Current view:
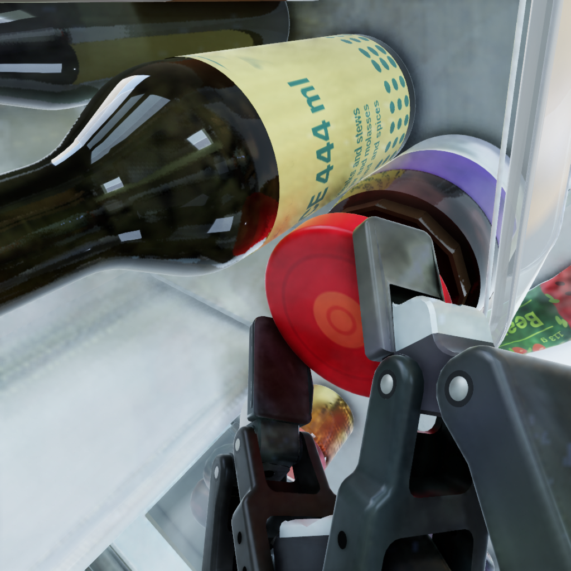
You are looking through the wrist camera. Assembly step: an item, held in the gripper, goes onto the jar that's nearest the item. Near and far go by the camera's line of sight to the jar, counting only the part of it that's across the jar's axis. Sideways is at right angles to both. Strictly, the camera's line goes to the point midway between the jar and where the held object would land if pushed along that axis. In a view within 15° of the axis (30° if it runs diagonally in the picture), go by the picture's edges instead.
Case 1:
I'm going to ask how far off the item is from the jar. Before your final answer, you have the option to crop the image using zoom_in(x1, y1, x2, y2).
zoom_in(160, 150, 480, 470)
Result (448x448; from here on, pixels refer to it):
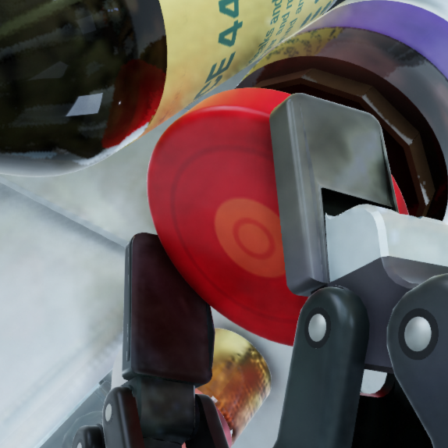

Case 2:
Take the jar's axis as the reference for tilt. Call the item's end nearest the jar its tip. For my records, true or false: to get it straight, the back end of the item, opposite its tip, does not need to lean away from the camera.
True

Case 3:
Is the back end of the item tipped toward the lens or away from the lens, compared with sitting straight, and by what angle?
Away from the lens, 4°

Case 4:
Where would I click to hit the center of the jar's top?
(307, 187)

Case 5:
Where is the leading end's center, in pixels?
(277, 214)

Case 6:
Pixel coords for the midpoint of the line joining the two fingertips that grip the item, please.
(227, 166)

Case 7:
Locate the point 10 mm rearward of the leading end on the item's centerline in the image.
(255, 236)

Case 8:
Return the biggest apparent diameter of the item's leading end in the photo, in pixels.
277 px

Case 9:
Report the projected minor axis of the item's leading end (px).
198 px

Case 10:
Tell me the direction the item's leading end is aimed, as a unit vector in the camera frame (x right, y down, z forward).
[0.59, -0.48, 0.65]

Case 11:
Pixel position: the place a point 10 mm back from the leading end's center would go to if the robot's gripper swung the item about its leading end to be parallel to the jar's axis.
(256, 234)

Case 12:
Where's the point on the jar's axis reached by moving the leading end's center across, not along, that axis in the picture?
(279, 216)

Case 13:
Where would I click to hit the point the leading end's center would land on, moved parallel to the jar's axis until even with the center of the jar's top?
(305, 185)
